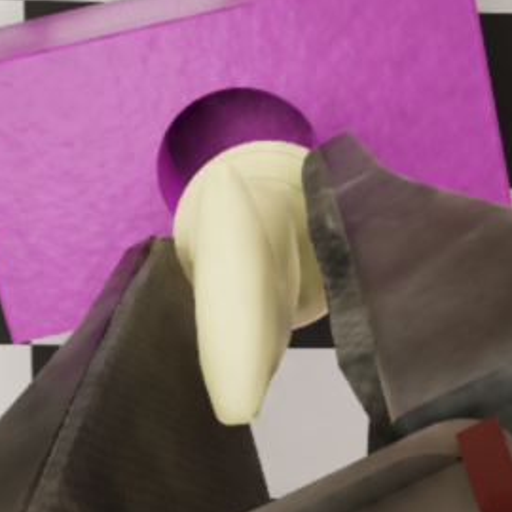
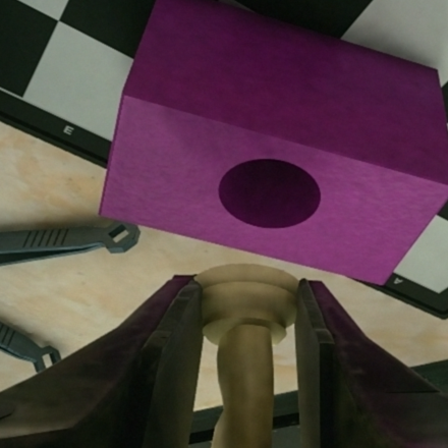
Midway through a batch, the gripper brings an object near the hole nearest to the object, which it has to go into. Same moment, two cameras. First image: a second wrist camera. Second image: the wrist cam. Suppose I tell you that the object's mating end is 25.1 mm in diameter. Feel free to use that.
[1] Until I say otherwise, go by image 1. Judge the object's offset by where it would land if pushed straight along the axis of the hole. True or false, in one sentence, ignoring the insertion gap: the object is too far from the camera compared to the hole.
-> True, it is too far from the camera.

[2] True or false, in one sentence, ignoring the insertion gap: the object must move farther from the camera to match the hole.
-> False, it must not move farther from the camera.

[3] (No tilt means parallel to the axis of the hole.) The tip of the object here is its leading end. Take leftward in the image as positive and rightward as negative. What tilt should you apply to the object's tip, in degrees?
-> 8°

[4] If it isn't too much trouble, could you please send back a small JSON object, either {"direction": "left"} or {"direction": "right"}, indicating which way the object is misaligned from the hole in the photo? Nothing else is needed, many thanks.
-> {"direction": "right"}

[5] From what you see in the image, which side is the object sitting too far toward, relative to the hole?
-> The right

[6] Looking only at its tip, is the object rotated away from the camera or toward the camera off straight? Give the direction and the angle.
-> Away from the camera, 9°

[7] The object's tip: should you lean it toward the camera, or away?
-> toward

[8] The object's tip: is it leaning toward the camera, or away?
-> away
